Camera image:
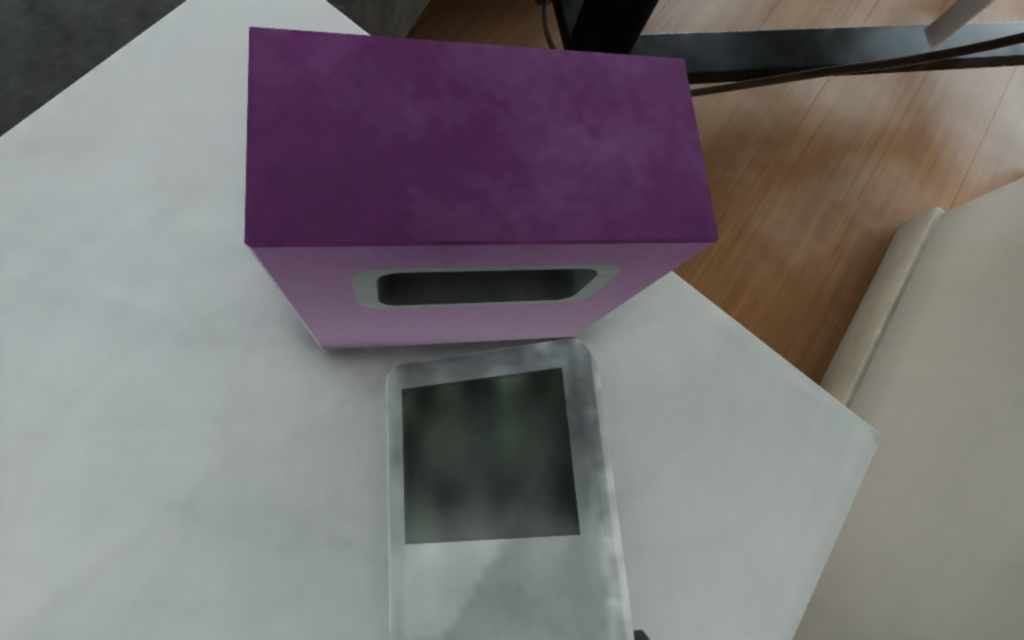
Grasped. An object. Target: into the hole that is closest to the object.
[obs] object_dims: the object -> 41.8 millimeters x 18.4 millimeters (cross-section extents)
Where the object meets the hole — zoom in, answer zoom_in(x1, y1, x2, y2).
zoom_in(190, 90, 740, 640)
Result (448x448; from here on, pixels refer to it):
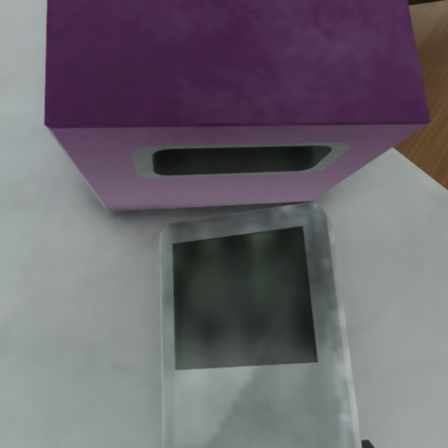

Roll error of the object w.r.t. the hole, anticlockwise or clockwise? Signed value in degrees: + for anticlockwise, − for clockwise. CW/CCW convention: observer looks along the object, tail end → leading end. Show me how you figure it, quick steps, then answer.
Across its leading end, its midline runs from [174, 227] to [324, 205]
Matched to the hole, that would run from [165, 219] to [320, 214]
So it's rolled about 28° anticlockwise
So: +28

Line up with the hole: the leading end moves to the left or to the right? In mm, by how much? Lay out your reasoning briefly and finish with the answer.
Leading end at [245, 217], hole at [241, 161]
Gap along the axis ≈ 16.6 mm
Pushed straight in, it lands at [240, 154]
Its miss has a component of 0.1 px to the left
Scale that way ≈ 3.73 px/mm
Offset = 0.1 / 3.73 = 0.0 mm
So: 0.0 mm

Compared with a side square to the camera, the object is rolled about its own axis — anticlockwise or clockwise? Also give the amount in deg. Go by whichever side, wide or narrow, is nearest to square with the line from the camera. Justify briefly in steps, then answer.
Across its leading end, its midline runs from [174, 227] to [324, 205]
Square to the camera, that would run from [166, 223] to [324, 211]
So it's rolled about 18° anticlockwise
So: Anticlockwise, 18 degrees

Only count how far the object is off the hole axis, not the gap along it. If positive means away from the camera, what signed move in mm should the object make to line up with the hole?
+6.1 mm

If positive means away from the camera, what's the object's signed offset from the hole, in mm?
-6.1 mm

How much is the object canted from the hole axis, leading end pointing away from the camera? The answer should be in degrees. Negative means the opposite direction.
+4

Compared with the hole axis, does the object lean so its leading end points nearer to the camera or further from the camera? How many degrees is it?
Further, 4 degrees

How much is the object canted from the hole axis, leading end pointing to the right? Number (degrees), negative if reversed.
+1
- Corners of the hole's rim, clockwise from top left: [150, 149], [337, 145], [309, 170], [154, 176]
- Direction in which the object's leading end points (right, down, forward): [-0.08, -0.95, 0.29]
